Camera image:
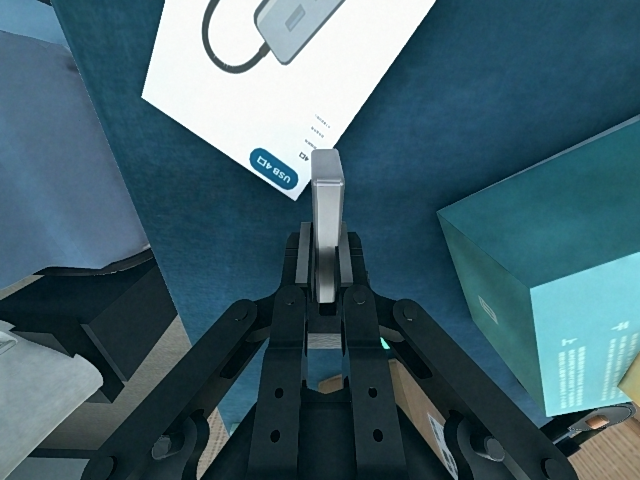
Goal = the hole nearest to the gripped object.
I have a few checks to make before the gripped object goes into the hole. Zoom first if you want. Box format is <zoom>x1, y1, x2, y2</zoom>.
<zoom>250, 190, 430, 370</zoom>
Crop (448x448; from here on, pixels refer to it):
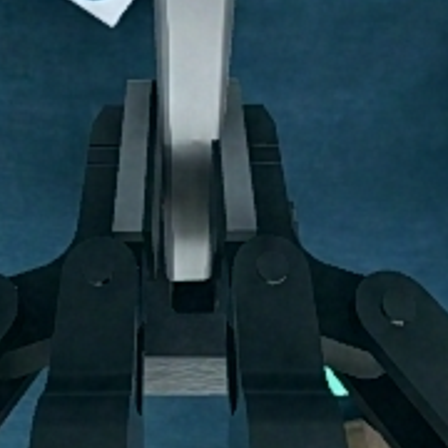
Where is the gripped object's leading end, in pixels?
(186, 238)
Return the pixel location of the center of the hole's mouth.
(193, 263)
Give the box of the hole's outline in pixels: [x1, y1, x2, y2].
[170, 220, 218, 312]
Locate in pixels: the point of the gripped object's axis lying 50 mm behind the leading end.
(187, 120)
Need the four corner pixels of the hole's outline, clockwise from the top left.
(170, 220), (213, 220), (218, 312), (170, 312)
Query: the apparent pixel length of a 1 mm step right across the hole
3.5
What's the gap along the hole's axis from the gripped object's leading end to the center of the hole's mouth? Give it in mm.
3 mm
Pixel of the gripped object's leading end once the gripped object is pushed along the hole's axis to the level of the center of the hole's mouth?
(186, 244)
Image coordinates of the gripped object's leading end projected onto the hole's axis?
(193, 258)
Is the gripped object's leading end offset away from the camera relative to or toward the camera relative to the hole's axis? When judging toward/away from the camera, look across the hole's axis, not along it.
away
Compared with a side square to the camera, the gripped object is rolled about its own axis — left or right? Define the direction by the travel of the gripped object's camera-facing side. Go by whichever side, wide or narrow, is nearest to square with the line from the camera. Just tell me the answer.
right
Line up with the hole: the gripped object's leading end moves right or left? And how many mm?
right, 2 mm
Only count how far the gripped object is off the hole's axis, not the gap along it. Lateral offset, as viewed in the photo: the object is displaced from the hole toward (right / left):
Left
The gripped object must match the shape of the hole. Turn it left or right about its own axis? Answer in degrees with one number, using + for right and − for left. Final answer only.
-2
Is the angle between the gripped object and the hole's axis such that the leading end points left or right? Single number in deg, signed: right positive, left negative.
-1
